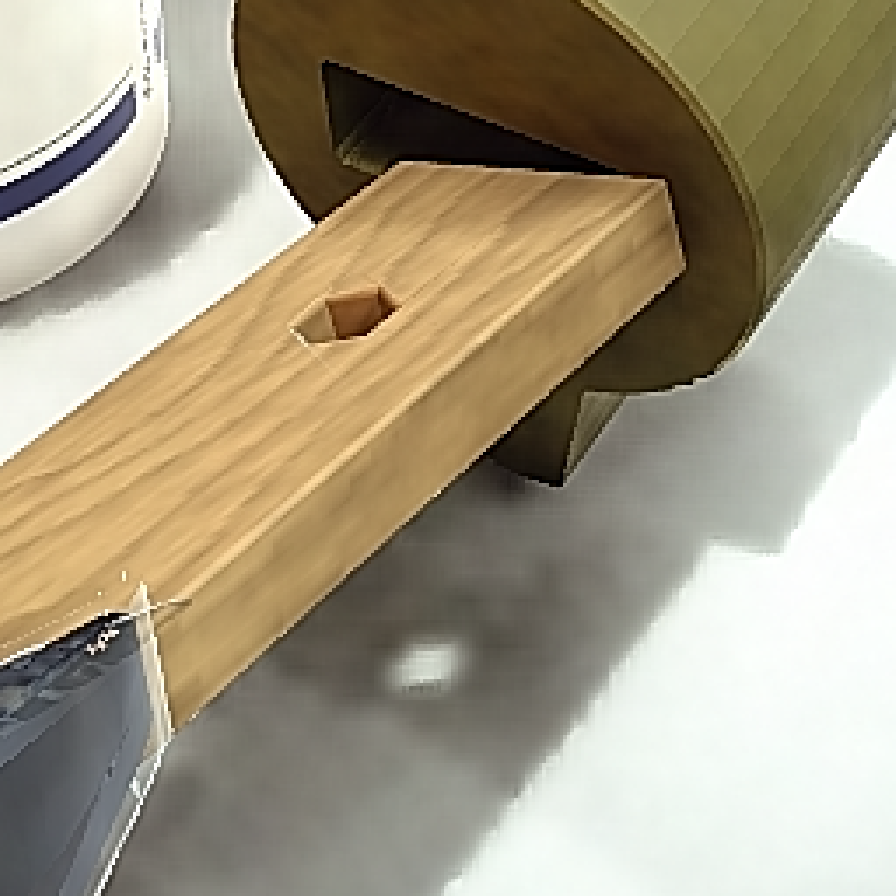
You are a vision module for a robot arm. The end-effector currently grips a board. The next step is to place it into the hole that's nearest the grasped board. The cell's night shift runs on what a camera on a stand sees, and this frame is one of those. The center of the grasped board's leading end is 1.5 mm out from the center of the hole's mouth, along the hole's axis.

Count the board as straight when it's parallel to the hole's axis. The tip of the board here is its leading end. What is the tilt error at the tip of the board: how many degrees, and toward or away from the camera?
10° away from the camera

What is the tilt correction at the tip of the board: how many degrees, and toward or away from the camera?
10° toward the camera

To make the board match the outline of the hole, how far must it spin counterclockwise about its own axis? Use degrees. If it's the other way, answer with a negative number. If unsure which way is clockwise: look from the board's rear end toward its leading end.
-20

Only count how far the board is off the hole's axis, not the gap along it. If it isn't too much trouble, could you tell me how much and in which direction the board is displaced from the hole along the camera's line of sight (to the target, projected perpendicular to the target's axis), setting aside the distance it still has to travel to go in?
3 mm toward the camera

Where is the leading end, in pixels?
x=540, y=211

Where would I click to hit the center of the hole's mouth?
x=482, y=169

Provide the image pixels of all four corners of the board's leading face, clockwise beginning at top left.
x=400, y=156, x=669, y=175, x=691, y=269, x=424, y=243

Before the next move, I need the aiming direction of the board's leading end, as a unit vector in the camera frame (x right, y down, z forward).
[0.63, -0.45, 0.63]

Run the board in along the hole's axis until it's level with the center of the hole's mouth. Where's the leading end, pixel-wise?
x=550, y=199

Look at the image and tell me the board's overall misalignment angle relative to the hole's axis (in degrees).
13 degrees
